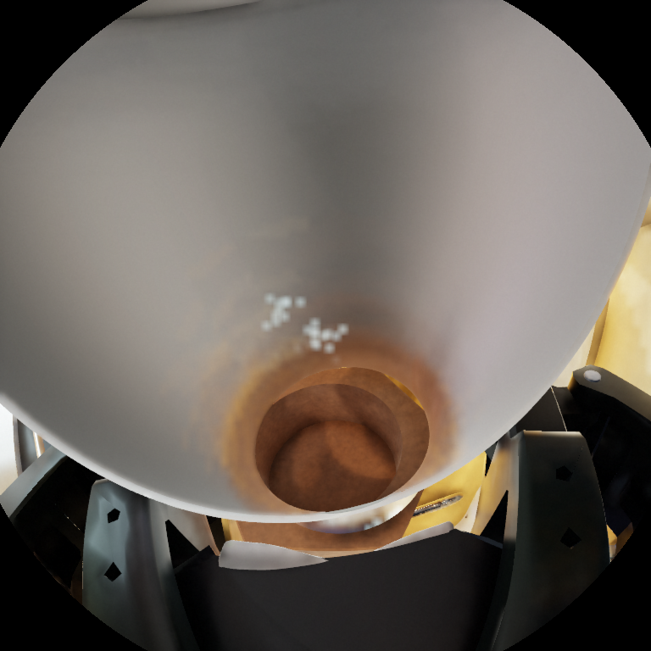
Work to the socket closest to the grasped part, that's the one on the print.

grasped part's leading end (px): (341, 440)
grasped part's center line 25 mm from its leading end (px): (334, 414)
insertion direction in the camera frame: [0.14, 0.82, 0.55]
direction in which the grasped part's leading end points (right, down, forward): [0.15, 0.72, 0.67]
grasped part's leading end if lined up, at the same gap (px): (316, 425)
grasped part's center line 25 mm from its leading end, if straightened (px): (334, 404)
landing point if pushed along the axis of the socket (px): (344, 457)
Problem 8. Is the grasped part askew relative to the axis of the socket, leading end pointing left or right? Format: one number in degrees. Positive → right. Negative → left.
2
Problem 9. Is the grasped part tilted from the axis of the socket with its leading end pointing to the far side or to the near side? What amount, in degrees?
9° to the far side
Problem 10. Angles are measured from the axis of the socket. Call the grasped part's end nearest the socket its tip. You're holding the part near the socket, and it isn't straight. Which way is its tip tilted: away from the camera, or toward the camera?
away
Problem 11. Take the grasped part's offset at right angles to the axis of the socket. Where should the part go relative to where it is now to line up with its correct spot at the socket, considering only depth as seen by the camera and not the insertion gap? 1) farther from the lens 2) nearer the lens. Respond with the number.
1
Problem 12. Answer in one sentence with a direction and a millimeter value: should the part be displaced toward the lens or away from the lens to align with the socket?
It should be displaced 10.8 mm away from the lens.
